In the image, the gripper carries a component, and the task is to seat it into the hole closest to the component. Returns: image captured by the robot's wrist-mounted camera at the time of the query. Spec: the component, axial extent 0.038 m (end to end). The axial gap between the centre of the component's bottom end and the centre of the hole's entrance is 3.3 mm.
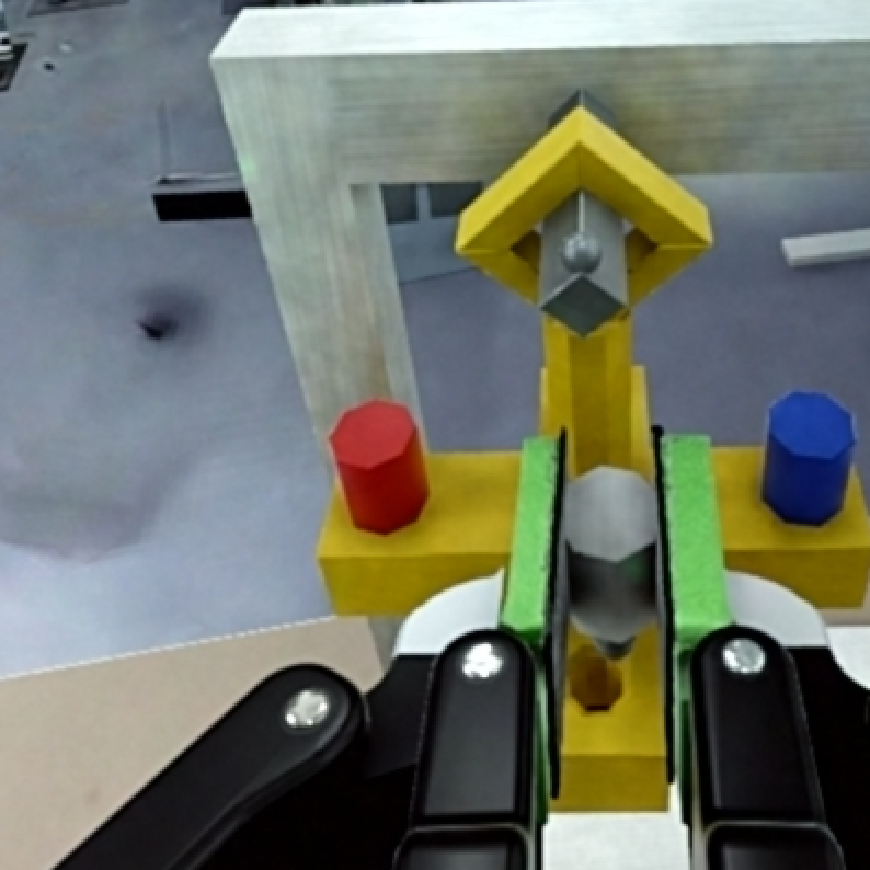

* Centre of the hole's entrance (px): [596, 679]
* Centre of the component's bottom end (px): [615, 652]
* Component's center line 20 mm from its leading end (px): [612, 582]
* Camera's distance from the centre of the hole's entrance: 18.4 cm
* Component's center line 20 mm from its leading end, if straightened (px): [613, 584]
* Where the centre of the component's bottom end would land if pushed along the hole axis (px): [615, 662]
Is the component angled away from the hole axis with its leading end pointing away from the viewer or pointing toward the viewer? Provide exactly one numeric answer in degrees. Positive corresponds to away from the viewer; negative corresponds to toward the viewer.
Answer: -1
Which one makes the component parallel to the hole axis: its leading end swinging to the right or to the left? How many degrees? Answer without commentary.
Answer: Left, 1 degree
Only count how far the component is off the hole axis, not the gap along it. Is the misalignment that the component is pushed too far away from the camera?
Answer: Yes
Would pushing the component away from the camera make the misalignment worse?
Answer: Yes
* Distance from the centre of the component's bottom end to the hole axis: 4.3 mm
